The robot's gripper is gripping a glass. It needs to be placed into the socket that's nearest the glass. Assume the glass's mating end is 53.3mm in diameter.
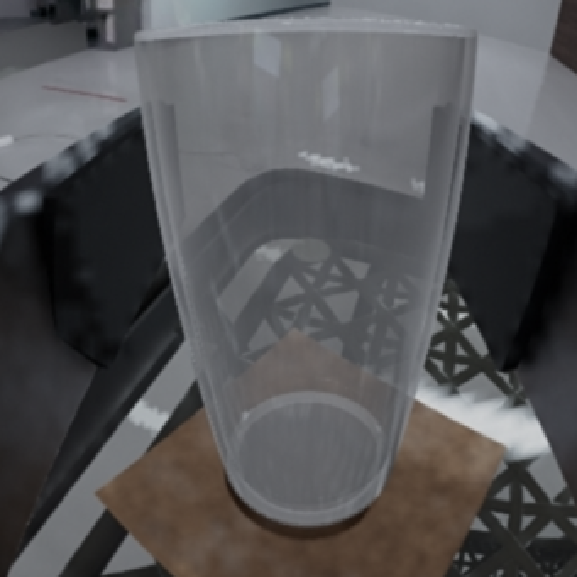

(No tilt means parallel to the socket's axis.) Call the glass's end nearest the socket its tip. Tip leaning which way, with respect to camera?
Toward the camera.
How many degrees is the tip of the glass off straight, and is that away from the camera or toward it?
6.7°, toward the camera
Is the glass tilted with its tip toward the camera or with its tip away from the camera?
It's tilted 6.7° with its tip toward the camera.
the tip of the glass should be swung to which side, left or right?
left
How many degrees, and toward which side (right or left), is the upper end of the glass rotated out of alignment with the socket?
8.2° to the left
